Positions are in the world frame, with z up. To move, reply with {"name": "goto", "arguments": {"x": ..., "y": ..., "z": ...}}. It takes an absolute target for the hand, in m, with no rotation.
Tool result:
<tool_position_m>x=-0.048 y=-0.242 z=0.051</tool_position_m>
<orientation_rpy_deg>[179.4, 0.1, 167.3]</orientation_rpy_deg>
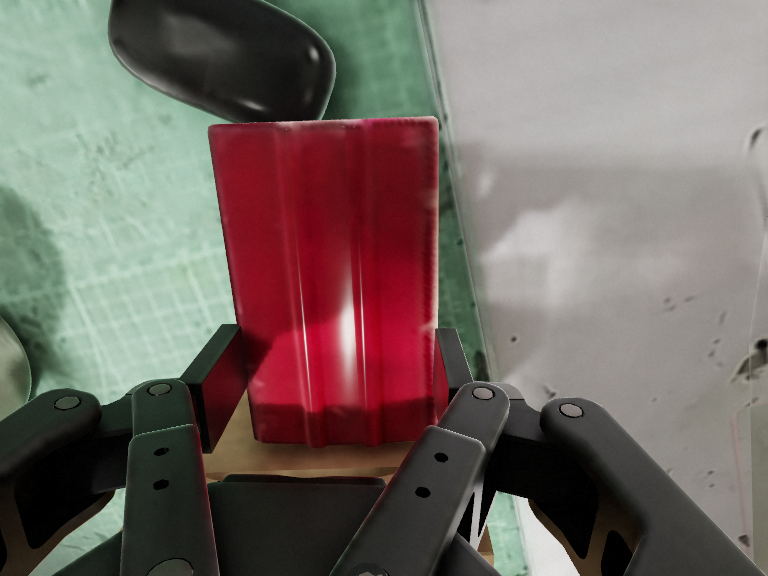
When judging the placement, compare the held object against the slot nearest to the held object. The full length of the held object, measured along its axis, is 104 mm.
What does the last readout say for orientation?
[179.4, 0.1, 167.3]

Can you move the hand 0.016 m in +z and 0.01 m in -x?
{"name": "goto", "arguments": {"x": -0.058, "y": -0.242, "z": 0.067}}
